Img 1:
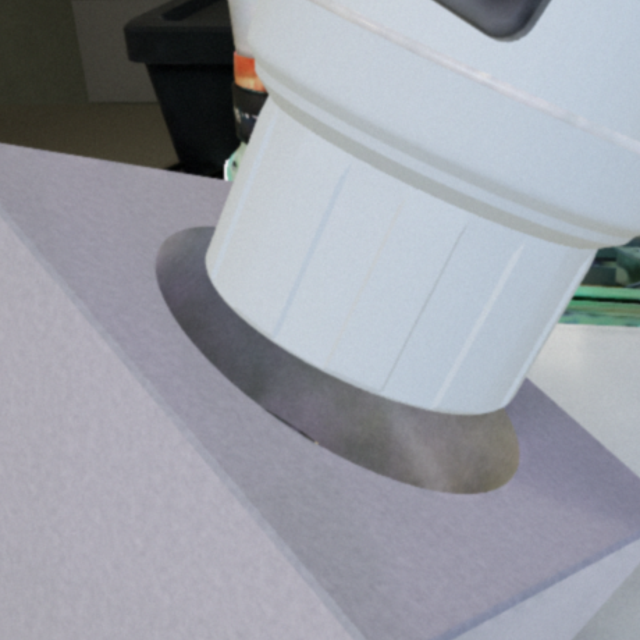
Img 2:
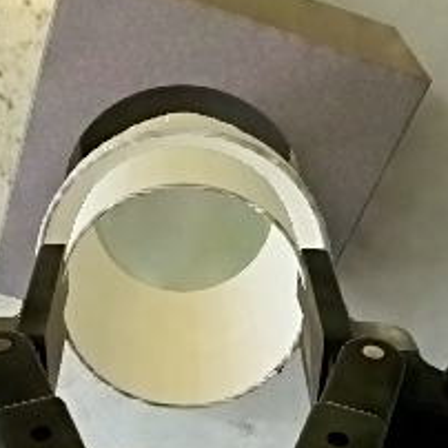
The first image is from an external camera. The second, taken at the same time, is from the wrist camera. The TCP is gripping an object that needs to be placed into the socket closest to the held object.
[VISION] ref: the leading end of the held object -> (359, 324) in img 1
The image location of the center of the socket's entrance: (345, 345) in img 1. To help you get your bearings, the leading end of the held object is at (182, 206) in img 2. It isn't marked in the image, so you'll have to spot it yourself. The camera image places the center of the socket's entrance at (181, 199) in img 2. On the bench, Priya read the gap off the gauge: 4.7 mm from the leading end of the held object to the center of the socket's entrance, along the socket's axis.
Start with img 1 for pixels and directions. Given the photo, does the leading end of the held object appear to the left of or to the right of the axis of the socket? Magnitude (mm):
0.0 mm
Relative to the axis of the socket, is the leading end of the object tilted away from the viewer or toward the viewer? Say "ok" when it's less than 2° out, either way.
toward
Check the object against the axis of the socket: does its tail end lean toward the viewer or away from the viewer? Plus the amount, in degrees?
away, 2.7°
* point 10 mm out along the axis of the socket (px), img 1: (374, 300)
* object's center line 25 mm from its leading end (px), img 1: (420, 195)
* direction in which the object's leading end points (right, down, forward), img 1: [-0.40, 0.86, 0.32]
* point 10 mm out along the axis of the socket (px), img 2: (181, 215)
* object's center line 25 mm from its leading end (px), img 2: (182, 238)
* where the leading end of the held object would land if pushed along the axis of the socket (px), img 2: (182, 199)
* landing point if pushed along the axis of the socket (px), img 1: (345, 345)
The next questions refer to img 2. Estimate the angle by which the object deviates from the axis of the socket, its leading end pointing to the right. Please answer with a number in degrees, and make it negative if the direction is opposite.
-1.1
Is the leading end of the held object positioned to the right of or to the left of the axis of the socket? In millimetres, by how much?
right, 0.3 mm
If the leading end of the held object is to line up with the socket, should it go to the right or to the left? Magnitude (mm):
left, 0.3 mm
